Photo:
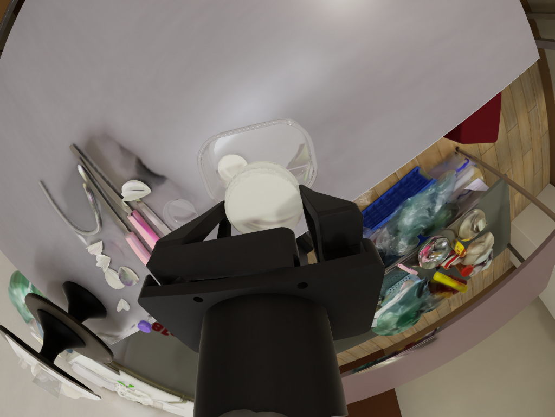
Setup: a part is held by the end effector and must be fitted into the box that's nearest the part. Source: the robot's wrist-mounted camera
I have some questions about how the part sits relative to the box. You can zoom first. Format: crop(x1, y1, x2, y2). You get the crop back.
crop(160, 40, 370, 250)
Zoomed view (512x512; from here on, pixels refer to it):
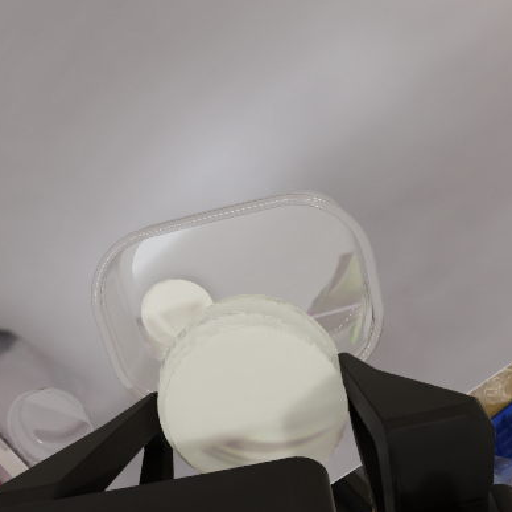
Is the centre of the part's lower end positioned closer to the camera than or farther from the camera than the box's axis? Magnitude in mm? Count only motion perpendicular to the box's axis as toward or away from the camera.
closer, 18.0 mm
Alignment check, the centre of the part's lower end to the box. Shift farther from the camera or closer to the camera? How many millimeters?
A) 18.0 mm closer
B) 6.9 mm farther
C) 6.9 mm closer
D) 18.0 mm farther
D
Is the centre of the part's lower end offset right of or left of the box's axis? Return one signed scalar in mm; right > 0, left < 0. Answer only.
10.0
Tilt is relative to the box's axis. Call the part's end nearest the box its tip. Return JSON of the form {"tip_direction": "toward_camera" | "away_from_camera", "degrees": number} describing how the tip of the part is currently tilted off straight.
{"tip_direction": "away_from_camera", "degrees": 3.7}
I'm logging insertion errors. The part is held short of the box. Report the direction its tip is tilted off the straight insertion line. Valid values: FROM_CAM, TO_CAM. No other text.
FROM_CAM
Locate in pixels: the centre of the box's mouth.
(235,313)
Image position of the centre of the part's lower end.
(254,369)
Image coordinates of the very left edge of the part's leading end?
(175,358)
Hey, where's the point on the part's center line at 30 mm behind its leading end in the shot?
(250,411)
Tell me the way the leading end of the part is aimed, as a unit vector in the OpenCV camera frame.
[-0.02, -0.46, 0.89]
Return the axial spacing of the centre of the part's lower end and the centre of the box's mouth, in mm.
91.9 mm
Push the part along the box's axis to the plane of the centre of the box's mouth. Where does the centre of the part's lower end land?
(261,280)
